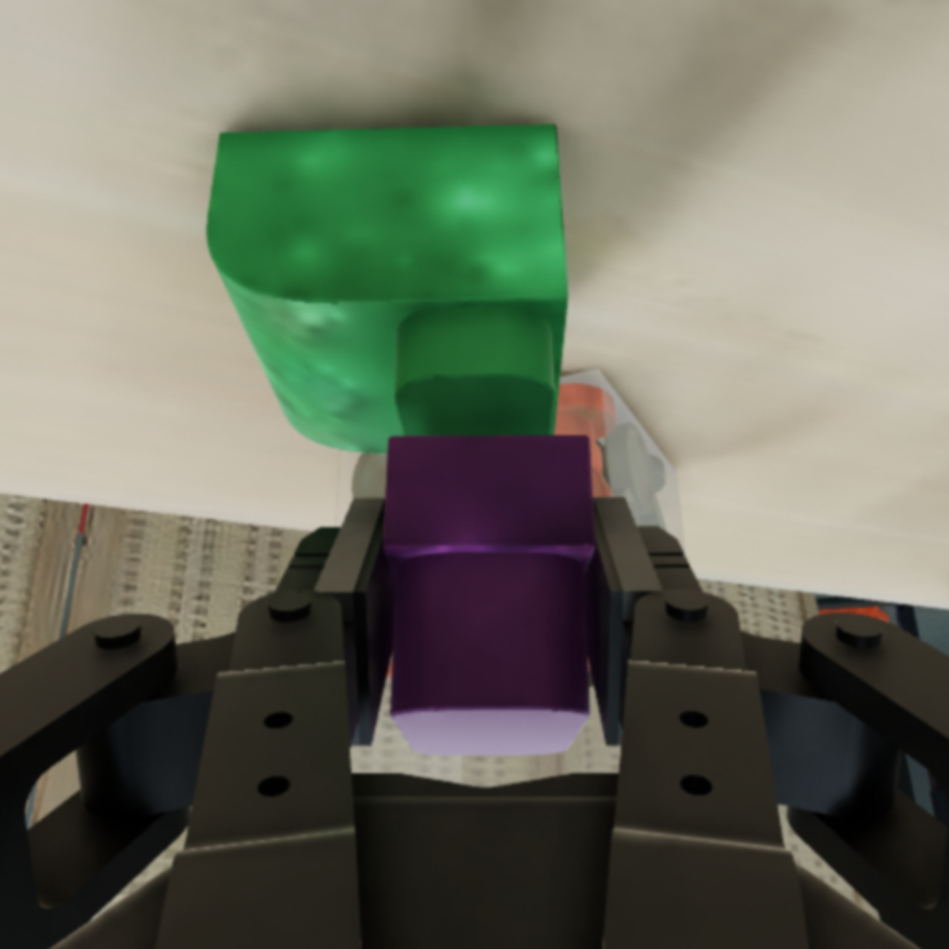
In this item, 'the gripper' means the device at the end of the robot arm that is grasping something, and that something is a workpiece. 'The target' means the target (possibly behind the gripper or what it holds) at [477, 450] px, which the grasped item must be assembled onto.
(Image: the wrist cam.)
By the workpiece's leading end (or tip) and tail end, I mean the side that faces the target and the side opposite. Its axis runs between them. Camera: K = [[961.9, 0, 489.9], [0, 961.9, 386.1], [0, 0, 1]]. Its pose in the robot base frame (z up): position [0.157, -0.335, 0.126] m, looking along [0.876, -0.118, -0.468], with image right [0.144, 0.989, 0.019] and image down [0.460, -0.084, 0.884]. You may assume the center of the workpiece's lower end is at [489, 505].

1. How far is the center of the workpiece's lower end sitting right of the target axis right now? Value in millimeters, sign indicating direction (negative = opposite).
1.9
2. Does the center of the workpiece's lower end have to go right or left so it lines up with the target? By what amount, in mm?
1.9 mm left
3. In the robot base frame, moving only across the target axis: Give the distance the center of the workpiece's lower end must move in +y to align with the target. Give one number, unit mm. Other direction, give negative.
-2.3
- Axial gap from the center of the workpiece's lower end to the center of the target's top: 12.1 mm
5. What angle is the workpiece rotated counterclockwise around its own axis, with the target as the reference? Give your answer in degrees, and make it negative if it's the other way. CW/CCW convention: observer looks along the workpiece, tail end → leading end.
-1
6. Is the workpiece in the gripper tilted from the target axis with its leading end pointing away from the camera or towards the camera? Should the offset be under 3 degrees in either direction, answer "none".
none
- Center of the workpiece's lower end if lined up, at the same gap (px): [478, 511]
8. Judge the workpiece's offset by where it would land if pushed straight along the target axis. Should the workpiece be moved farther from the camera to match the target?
Yes
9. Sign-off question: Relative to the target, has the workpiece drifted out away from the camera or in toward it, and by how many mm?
In toward the camera, 3.0 mm
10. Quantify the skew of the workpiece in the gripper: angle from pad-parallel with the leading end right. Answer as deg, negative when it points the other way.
0
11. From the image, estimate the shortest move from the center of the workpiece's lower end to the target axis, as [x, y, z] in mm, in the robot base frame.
[2.7, -2.3, 0.0]
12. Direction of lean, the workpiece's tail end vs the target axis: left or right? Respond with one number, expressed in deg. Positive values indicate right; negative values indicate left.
-1
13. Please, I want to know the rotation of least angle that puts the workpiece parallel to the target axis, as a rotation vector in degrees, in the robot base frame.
[-1, -1, 0]
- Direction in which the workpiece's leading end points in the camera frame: [-0.01, -0.89, 0.45]
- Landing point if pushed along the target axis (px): [487, 443]
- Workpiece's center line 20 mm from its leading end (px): [489, 617]
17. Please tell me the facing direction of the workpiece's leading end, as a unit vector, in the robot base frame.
[-0.02, 0.02, -1.00]
